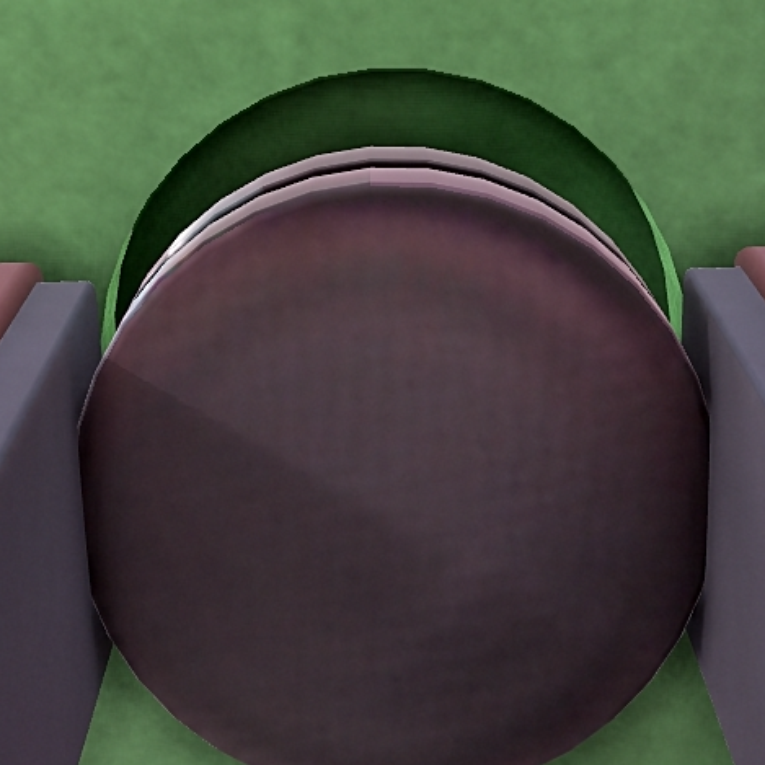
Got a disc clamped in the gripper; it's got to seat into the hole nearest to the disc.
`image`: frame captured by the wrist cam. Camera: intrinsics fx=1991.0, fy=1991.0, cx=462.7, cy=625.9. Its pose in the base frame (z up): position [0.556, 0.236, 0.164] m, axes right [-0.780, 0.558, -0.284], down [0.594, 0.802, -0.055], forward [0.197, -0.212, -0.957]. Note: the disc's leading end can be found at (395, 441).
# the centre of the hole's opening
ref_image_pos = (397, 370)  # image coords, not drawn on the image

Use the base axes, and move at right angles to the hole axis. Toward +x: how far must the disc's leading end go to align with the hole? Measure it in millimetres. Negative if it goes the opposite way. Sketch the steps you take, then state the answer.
Move to the right ≈ 0.5 mm, along [-0.82, 0.48, -0.30]
Move further from the camera ≈ -1.9 mm, along [0.57, 0.70, -0.43]
x: 0.5 × -0.82 + -1.9 × 0.57 = -1.5 mm
So: -1.5
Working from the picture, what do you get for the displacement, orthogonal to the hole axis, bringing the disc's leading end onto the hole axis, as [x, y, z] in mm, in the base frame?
[-1.4, -1.1, 0.7]
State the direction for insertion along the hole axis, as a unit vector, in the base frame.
[0.00, -0.53, -0.85]
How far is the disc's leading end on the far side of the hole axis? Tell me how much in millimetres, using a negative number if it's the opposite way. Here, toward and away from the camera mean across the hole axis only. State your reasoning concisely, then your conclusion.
Leading end at (395, 441), hole at (397, 370)
Gap along the axis ≈ 8.3 mm
Pushed straight in, it lands at (392, 401)
Its miss has a component of 29.8 px further from the camera
Scale that way ≈ 16.07 px/mm
Offset = 29.8 / 16.07 = 1.9 mm
So: 1.9
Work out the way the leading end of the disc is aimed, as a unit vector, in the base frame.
[0.00, -0.51, -0.86]
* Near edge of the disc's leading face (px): (370, 144)
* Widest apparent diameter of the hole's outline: 588 px
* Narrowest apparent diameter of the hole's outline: 569 px
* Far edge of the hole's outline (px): (419, 641)
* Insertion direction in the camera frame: [-0.05, -0.38, 0.92]
